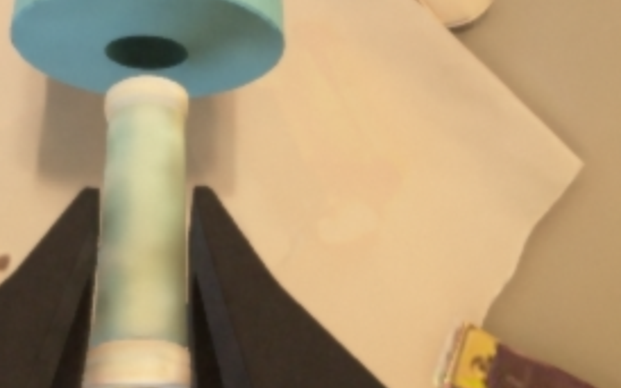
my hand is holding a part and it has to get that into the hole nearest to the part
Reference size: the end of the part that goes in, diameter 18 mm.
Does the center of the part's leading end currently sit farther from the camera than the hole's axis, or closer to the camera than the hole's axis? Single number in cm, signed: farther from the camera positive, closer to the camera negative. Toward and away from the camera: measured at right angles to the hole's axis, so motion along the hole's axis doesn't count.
-0.03
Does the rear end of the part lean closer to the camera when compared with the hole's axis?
yes
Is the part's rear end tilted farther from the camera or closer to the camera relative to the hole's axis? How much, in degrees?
closer, 11.7°
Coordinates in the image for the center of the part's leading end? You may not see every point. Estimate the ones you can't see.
(146, 95)
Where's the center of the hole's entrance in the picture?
(146, 53)
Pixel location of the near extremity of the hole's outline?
(147, 35)
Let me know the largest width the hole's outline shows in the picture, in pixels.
83 px
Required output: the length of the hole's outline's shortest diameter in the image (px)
34 px
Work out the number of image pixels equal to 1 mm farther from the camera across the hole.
1.8
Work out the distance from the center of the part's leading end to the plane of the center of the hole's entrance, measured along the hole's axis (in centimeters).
1.03 cm
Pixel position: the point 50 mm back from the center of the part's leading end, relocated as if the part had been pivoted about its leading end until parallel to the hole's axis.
(133, 348)
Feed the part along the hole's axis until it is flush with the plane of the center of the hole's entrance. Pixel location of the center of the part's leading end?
(149, 53)
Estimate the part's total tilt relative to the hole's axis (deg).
11.8°
